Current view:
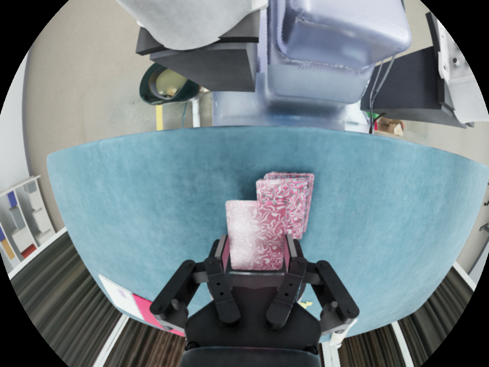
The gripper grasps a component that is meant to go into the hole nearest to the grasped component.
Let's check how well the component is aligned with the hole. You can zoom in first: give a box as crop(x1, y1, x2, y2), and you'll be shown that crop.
crop(180, 150, 310, 280)
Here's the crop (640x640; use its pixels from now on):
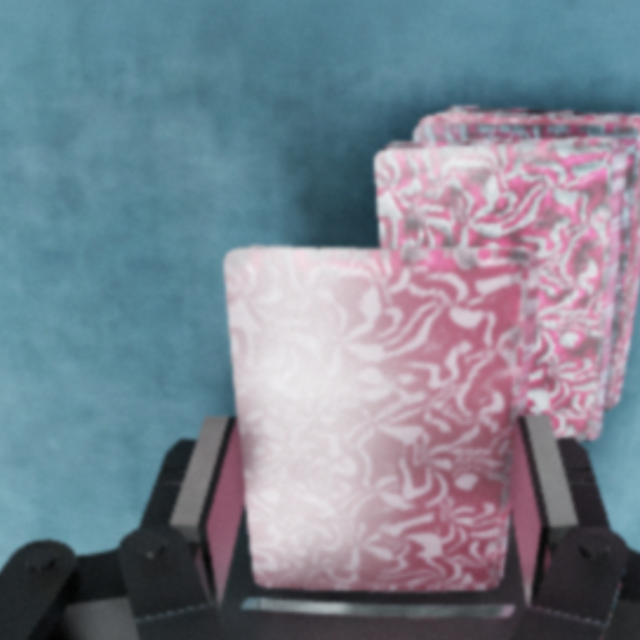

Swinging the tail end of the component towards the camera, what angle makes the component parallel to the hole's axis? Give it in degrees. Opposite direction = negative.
2

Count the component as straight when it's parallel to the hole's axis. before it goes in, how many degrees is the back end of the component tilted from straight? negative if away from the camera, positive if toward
-2°

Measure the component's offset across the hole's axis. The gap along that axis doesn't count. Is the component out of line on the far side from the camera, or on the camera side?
On the far side from the camera, 4 mm.
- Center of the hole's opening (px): (378, 610)
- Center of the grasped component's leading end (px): (378, 590)
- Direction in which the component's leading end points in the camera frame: [0.02, 0.95, 0.31]
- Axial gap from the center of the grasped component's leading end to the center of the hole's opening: 3 mm
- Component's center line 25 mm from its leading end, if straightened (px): (381, 516)
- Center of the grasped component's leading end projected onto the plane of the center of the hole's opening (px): (378, 599)
